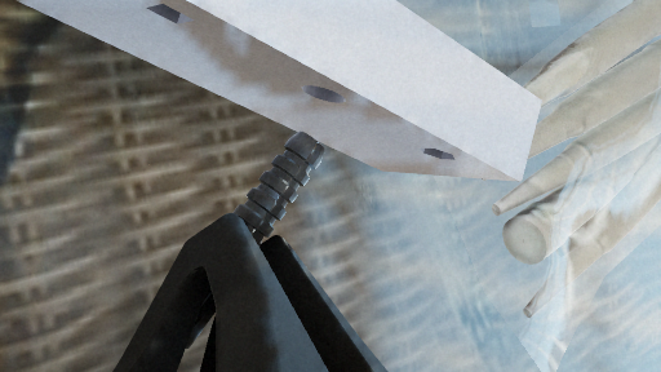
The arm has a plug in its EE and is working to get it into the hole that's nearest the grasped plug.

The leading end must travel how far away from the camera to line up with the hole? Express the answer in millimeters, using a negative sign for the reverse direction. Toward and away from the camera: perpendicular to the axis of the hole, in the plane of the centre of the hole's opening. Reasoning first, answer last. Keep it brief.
Leading end at [313, 139], hole at [323, 94]
Gap along the axis ≈ 9.9 mm
Pushed straight in, it lands at [325, 98]
Its miss has a component of 3.3 px away from the camera
Scale that way ≈ 1.14 px/mm
Offset = 3.3 / 1.14 = 2.9 mm
Answer: -2.9

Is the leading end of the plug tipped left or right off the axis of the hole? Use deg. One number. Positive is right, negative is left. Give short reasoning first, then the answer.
Leading end at [313, 139]
20 mm back along its center line: [260, 211]
If it were straight, that would be at [287, 225]
The difference has a component of 30.0 px left
At about 4.54 px/mm, that's 30.0 / 4.54 = 6.6 mm
Its tail end leans asin(6.6 / 20) = 19° that way, so its leading end points right
Answer: 19

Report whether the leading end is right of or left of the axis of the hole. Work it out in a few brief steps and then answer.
Leading end at [313, 139], hole at [323, 94]
Gap along the axis ≈ 9.9 mm
Pushed straight in, it lands at [325, 98]
Its miss has a component of 2.8 px right
Scale that way ≈ 4.46 px/mm
Offset = 2.8 / 4.46 = 0.6 mm
Answer: Right

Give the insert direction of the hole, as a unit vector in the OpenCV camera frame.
[0.28, -0.95, 0.14]

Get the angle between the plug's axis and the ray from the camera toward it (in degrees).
80 deg

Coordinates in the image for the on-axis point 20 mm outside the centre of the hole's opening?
[298, 179]

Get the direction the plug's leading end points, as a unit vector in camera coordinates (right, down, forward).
[0.58, -0.80, 0.14]

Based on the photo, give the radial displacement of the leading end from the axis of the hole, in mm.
3.0 mm
